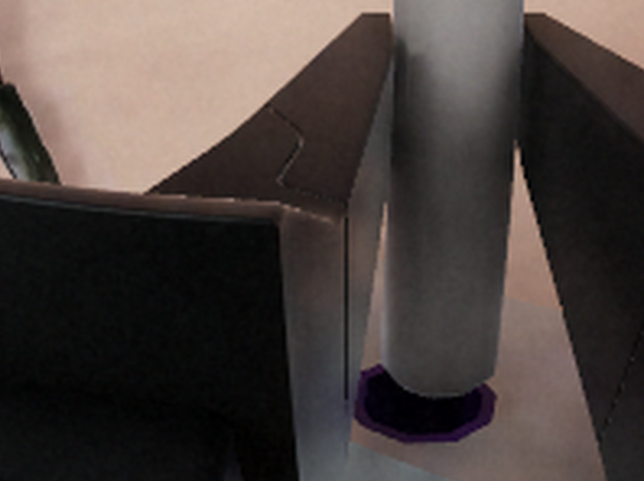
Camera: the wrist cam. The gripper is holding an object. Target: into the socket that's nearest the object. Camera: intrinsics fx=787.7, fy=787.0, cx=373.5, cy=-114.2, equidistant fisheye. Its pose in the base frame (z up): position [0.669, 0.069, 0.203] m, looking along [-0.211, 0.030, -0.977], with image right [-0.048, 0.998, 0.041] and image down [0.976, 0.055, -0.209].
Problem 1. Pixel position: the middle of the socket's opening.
(420, 398)

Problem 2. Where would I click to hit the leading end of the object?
(438, 374)

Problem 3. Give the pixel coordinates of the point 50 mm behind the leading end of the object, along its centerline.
(458, 43)

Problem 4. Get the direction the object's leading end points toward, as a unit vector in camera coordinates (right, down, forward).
[-0.03, 1.00, -0.02]

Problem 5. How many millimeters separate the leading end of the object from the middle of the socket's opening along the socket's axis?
3.2 mm

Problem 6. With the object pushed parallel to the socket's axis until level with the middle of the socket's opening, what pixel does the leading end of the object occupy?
(436, 391)

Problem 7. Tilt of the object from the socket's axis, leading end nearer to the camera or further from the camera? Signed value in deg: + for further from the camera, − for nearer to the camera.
-1

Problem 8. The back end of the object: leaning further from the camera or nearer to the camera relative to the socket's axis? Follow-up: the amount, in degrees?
Further, 1 deg

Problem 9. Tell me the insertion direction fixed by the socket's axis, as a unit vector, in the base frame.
[0.98, 0.00, -0.20]

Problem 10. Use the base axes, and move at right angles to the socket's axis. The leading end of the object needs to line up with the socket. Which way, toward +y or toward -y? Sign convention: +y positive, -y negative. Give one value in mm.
-2.4

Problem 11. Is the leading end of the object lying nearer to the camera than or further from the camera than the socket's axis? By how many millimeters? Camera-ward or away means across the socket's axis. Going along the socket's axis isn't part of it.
Further, 2.2 mm

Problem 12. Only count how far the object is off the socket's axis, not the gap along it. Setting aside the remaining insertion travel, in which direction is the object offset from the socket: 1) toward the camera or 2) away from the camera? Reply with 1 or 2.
2

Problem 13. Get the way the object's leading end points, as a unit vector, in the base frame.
[0.98, 0.02, -0.19]

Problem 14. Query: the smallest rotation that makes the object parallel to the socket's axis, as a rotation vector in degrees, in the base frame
[0, 1, -1]

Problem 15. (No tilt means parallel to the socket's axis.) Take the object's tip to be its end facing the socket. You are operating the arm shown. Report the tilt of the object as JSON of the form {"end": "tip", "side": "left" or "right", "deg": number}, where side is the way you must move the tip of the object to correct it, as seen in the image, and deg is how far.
{"end": "tip", "side": "left", "deg": 2}

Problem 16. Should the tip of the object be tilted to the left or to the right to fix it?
The tip should be tilted to the left.
